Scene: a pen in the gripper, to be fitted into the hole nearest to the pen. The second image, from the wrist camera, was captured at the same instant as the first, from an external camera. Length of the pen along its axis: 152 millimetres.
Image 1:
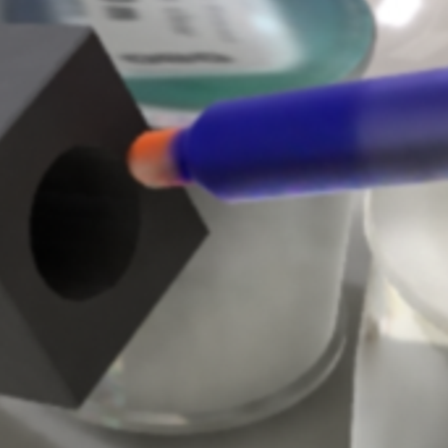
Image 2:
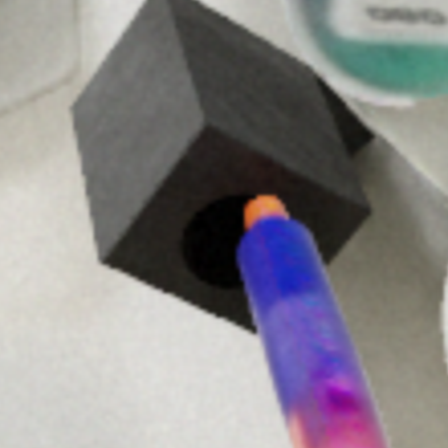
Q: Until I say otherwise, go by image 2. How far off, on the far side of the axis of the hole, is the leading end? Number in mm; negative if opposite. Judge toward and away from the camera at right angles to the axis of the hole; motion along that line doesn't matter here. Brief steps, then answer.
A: Image 2: leading end at [263, 209], hole at [237, 242]
Image 1: leading end at [140, 160], hole at [86, 222]
Let g be the gap along the axis, d the offset away from image 2's camera, and s the offset to the right in image 2
s ≈ 4.6 mm
In image 2 it looks -3.1 mm out along the axis: 0.6 g + 0.8 d - 0.01 s = -3.1
In image 1 it looks -6.7 mm across the axis (down is positive): 0.99 d - 0.15 s = -6.7
Solving: g = 3.0 mm, d = -6.1 mm
Answer: -6.1
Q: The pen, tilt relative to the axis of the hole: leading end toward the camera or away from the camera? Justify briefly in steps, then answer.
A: If it were straight, the pen would be seen about 36° from end-on
It's seen about 28° from end-on
Its back end leans 36 - 28 = 8° toward the camera, so its leading end points away from the camera
Answer: Away
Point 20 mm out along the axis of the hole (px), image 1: [237, 239]
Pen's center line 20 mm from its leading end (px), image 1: [293, 143]
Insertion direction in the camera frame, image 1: [-0.73, 0.02, 0.68]
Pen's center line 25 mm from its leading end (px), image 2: [295, 302]
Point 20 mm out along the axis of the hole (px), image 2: [264, 332]
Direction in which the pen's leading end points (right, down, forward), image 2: [-0.16, -0.55, 0.82]
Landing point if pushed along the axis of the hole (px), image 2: [259, 197]
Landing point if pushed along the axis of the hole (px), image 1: [119, 159]
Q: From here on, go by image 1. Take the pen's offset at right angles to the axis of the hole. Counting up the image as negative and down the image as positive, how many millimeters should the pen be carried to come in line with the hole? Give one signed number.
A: +6.6 mm
